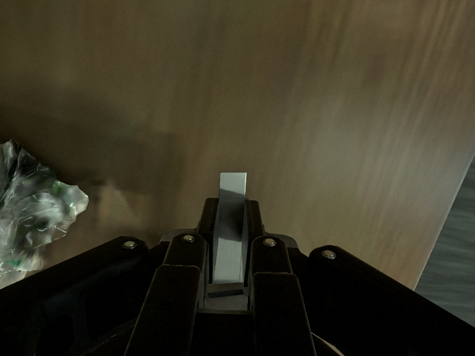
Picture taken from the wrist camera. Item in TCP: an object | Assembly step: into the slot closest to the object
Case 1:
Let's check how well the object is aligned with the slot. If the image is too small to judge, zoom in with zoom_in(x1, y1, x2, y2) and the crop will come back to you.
zoom_in(140, 180, 290, 330)
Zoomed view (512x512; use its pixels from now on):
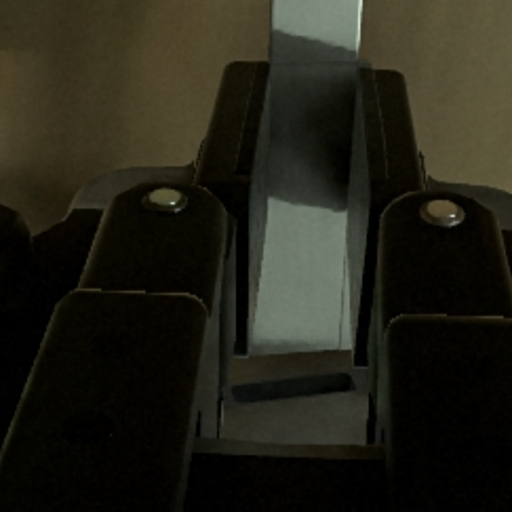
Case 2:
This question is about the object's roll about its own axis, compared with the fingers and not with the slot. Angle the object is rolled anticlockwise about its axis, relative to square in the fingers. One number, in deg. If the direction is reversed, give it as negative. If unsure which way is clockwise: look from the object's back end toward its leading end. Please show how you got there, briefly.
Across its leading end, its midline runs from (245, 353) to (350, 345)
Square in the fingers, that would run from (244, 346) to (351, 352)
So it's rolled about 13° anticlockwise
Answer: 13
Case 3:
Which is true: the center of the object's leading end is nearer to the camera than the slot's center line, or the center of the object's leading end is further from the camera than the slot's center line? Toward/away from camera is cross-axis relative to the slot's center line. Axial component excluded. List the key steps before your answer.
Leading end at (298, 349), slot at (293, 388)
Gap along the axis ≈ 3.2 mm
Pushed straight in, it lands at (297, 368)
Its miss has a component of 20.0 px further from the camera
Scale that way ≈ 4.44 px/mm
Offset = 20.0 / 4.44 = 4.5 mm
Answer: further
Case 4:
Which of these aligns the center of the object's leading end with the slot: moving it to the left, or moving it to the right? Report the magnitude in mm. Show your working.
Leading end at (298, 349), slot at (293, 388)
Gap along the axis ≈ 3.2 mm
Pushed straight in, it lands at (297, 368)
Its miss has a component of 2.8 px to the right
Scale that way ≈ 7.05 px/mm
Offset = 2.8 / 7.05 = 0.4 mm
Answer: left, 0.4 mm
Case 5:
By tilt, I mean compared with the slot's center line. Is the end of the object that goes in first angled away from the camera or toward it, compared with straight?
toward
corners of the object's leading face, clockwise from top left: (244, 349), (348, 341), (352, 349), (246, 357)
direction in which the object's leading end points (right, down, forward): [-0.06, 0.96, 0.27]
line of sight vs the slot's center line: 53°
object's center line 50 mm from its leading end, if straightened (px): (314, 20)
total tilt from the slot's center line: 3°
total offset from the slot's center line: 4.5 mm
